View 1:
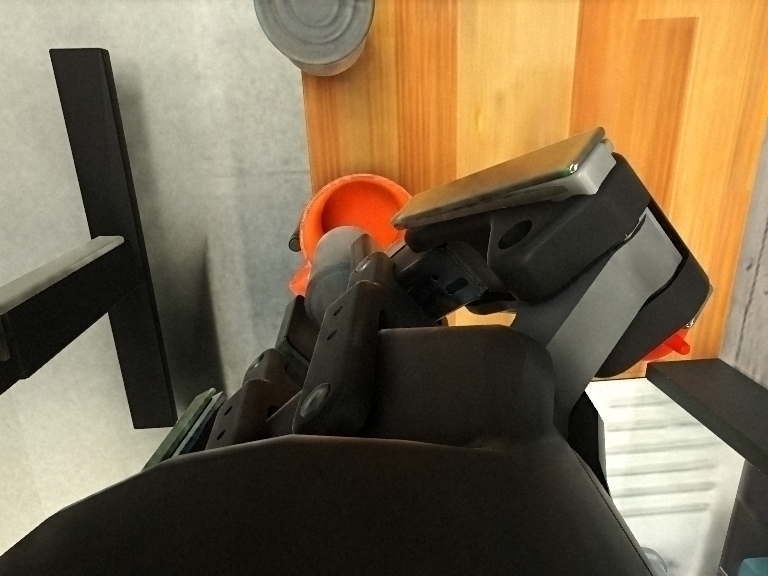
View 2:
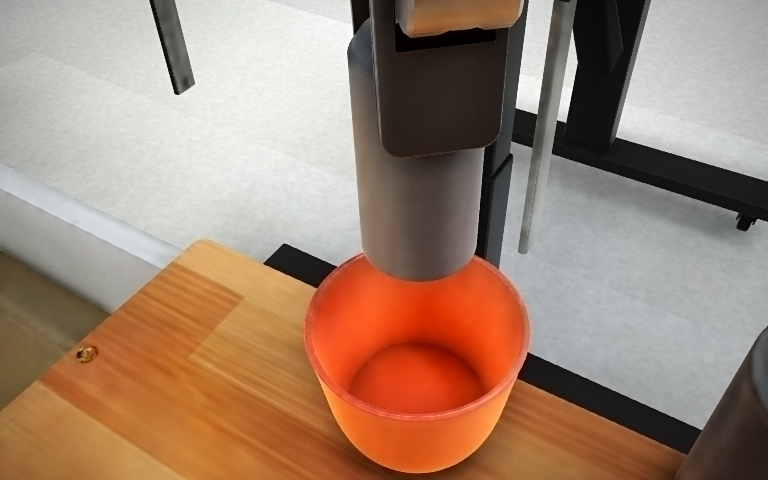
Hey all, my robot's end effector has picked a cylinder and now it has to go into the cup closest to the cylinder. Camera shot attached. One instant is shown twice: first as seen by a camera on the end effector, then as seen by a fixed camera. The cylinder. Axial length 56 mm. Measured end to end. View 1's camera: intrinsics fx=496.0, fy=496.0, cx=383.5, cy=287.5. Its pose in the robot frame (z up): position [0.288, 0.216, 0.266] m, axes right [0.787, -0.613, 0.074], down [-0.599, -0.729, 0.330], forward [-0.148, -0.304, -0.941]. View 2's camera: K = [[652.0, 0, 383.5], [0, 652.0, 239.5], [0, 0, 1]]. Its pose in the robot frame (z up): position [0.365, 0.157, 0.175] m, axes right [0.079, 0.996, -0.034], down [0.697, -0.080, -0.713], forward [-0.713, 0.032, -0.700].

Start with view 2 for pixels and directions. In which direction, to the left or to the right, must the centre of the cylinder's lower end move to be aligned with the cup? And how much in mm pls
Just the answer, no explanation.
0.7 mm left

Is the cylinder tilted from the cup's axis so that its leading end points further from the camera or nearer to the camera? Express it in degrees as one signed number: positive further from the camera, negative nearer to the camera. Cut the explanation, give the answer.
-1

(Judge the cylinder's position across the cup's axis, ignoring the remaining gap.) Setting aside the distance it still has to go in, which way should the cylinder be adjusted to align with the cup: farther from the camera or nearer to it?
Nearer

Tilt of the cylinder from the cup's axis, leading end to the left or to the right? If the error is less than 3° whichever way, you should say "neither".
neither
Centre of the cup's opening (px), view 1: (363, 238)
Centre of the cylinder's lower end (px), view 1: (347, 258)
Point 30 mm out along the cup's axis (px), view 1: (365, 255)
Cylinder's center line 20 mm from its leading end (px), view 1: (347, 272)
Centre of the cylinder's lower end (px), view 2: (418, 241)
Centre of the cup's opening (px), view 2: (416, 319)
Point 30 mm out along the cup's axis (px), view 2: (416, 236)
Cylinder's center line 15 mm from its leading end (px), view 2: (419, 194)
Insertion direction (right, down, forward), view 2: [0.03, 0.71, 0.70]
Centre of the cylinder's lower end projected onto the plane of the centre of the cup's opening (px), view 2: (418, 295)
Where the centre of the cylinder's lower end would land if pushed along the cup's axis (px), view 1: (347, 246)
